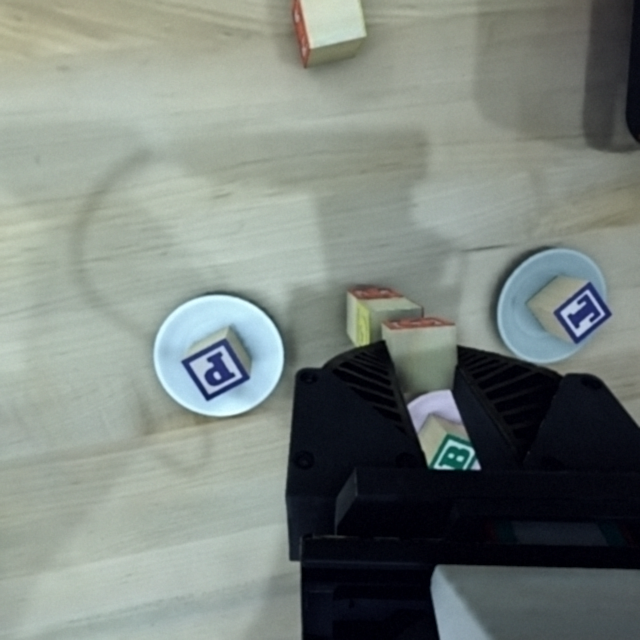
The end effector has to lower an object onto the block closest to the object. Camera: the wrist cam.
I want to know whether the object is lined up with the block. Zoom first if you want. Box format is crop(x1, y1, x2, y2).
crop(330, 290, 460, 420)
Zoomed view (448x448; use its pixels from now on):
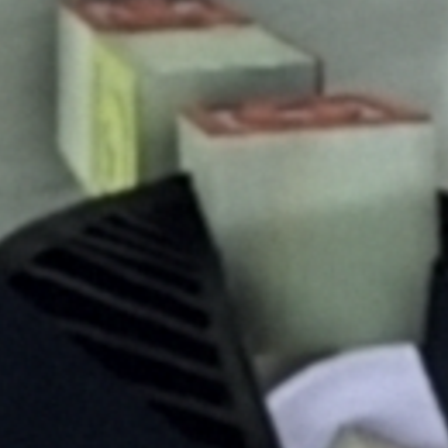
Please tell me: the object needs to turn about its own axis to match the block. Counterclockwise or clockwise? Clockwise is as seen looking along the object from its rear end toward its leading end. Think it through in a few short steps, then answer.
Across its leading end, its midline runs from (273, 99) to (284, 295)
Matched to the block, that would run from (276, 99) to (281, 295)
So it's rolled about 2° counterclockwise
Final answer: Clockwise
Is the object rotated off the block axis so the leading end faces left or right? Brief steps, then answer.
Leading end at (278, 198)
20 mm back along its center line: (310, 225)
If it were straight, that would be at (328, 242)
The difference has a component of 18.3 px left
At about 7.04 px/mm, that's 18.3 / 7.04 = 2.6 mm
Its rear end leans asin(2.6 / 20) = 7° that way, so its leading end points right
Final answer: Right
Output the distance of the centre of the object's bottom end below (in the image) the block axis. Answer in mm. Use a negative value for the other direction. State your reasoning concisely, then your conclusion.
Leading end at (278, 198), block at (228, 157)
Gap along the axis ≈ 7.3 mm
Pushed straight on, it lands at (262, 184)
Its miss has a component of 28.1 px down in the image
Scale that way ≈ 6.2 px/mm
Offset = 28.1 / 6.2 = 4.5 mm
Final answer: 4.5
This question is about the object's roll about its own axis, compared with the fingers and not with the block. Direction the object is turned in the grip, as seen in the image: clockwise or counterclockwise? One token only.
counterclockwise
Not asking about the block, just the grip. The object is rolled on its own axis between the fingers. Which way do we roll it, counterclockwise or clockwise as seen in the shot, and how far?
Clockwise, 6°
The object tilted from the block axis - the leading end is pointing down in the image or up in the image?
Down
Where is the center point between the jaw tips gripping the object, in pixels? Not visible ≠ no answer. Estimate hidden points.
(302, 180)
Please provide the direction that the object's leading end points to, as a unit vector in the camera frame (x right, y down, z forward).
[0.01, -0.11, 0.99]
